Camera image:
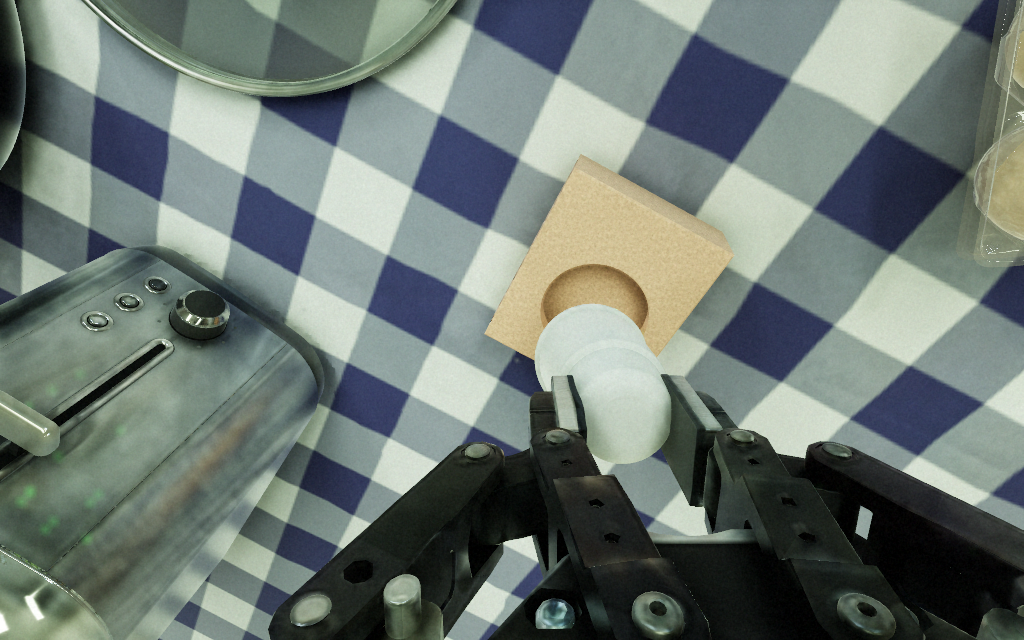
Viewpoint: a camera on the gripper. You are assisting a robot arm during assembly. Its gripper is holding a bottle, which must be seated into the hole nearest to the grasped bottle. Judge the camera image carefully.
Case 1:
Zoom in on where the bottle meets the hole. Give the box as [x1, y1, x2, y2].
[400, 180, 770, 550]
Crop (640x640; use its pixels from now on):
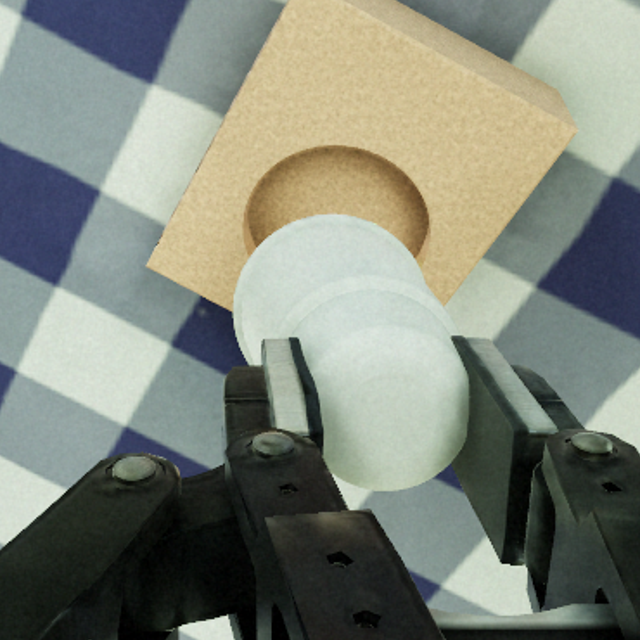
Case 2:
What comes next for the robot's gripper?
Tilt the bottle's back end 9 degrees to the left and 17 degrees further from the camera, pivoting on its leading end. Shift the bottle 2.0 mm nearer to the camera. Then guide it straight in.
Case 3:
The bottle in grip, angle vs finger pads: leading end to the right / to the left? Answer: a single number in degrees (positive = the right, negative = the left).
0
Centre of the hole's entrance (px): (334, 232)
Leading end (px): (329, 309)
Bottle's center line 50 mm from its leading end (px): (367, 375)
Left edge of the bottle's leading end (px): (233, 300)
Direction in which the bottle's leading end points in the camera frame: [0.00, -0.17, 0.99]
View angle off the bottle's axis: 16 degrees
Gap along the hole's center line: 37.3 mm
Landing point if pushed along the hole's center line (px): (337, 239)
